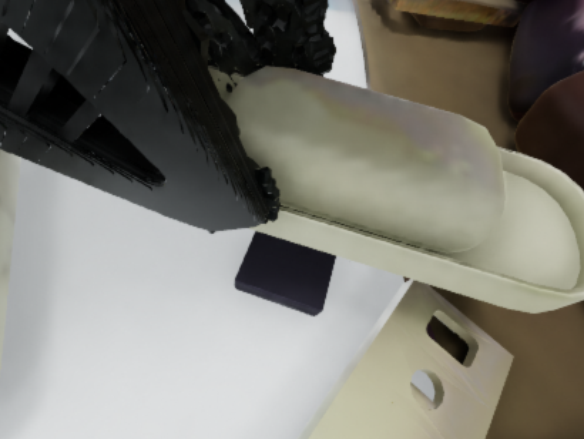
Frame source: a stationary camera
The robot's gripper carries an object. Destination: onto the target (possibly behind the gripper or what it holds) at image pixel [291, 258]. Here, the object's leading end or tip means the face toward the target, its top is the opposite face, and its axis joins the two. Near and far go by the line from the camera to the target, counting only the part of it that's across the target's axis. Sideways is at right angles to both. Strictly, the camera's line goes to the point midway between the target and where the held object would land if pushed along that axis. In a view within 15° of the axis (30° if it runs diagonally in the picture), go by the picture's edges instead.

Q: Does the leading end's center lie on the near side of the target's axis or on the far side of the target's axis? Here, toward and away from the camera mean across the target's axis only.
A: Far side
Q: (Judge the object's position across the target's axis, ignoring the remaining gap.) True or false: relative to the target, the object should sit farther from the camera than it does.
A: False
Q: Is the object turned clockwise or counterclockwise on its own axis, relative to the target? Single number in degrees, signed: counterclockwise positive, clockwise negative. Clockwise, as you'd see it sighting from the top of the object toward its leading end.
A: -1
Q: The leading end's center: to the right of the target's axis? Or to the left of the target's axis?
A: Left
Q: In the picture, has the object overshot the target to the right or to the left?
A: It has overshot to the left.
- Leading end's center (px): (315, 179)
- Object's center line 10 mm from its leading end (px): (323, 140)
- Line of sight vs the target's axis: 27 deg
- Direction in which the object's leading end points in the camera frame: [-0.10, 0.47, 0.87]
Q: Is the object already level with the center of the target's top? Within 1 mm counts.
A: No
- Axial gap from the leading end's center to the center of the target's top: 30 mm
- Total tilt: 7 deg
